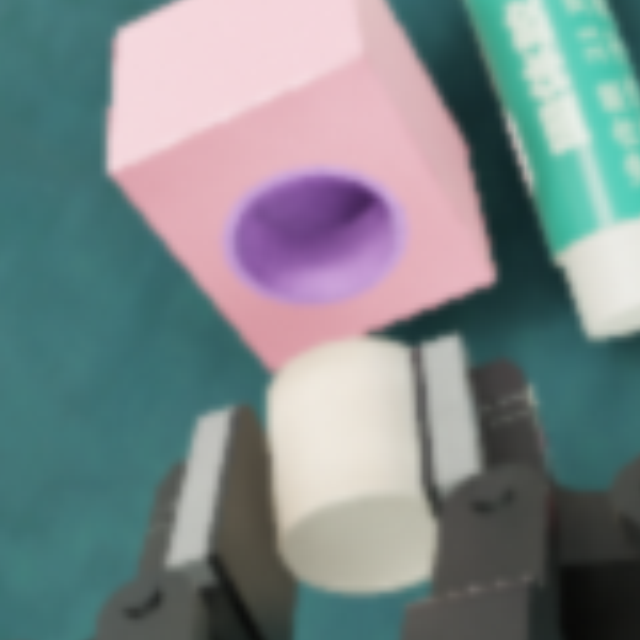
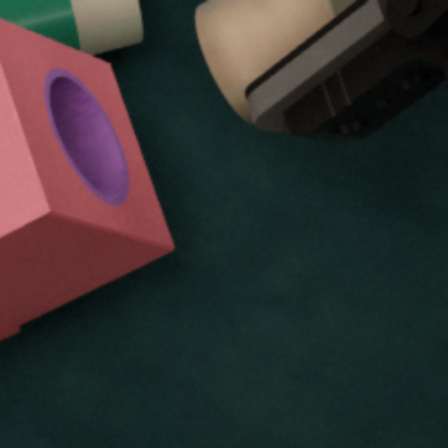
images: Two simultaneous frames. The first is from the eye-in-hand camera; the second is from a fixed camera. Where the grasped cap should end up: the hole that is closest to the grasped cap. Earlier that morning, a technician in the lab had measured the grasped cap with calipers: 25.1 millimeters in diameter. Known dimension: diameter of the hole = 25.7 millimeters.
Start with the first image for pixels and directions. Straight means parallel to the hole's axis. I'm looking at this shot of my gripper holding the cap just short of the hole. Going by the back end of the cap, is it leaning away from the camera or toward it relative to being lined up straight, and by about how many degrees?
Away from the camera, 2°
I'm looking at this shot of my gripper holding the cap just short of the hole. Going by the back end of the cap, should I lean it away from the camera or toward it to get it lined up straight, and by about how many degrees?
Toward the camera, 2°
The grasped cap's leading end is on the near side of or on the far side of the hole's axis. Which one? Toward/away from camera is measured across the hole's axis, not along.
Far side
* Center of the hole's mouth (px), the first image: (315, 238)
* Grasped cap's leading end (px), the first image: (354, 395)
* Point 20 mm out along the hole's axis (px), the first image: (325, 329)
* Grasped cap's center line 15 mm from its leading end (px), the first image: (365, 480)
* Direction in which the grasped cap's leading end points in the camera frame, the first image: [-0.13, -0.78, 0.61]
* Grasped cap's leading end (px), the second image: (228, 64)
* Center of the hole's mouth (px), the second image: (87, 136)
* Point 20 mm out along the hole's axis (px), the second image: (174, 91)
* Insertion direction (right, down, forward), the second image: [-0.81, 0.40, 0.42]
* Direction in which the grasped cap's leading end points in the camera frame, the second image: [-0.83, 0.39, 0.40]
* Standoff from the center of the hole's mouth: 30.4 mm
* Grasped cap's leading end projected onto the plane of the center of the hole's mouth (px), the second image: (96, 133)
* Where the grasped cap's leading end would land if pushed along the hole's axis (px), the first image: (337, 253)
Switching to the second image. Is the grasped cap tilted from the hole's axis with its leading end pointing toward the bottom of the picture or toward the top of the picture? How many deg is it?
1° up
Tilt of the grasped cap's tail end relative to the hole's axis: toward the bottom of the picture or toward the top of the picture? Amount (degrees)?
1° down
